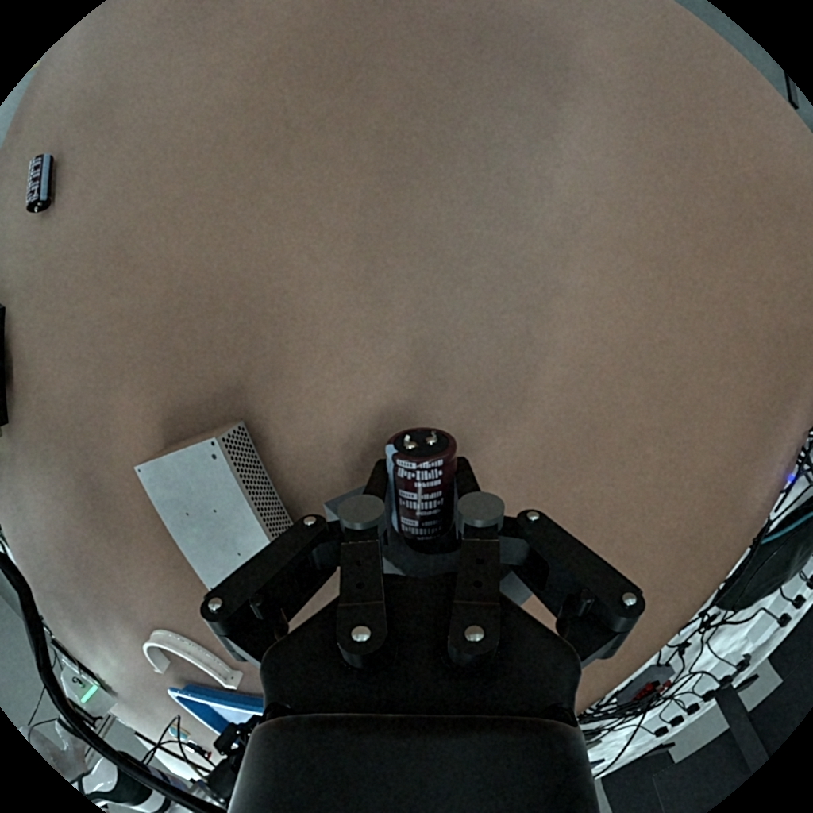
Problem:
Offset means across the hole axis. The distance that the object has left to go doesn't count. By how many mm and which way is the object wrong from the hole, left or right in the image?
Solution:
7 mm left

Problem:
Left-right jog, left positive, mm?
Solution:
-7 mm

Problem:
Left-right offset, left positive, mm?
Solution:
7 mm

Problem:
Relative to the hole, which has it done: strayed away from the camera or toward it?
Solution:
away

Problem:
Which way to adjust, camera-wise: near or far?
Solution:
Near.

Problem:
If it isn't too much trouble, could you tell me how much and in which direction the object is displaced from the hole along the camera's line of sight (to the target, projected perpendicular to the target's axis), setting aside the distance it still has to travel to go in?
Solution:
5 mm away from the camera

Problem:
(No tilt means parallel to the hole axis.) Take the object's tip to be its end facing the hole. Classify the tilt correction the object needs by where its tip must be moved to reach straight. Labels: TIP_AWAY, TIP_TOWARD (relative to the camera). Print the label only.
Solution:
TIP_TOWARD

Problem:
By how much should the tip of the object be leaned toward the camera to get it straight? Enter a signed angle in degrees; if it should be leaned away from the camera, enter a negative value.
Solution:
7.7°

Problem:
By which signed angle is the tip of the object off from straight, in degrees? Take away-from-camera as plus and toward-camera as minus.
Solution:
+7.7°

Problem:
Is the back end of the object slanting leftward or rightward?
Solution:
It slants rightward.

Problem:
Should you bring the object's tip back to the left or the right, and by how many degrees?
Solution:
The right, 6.0°
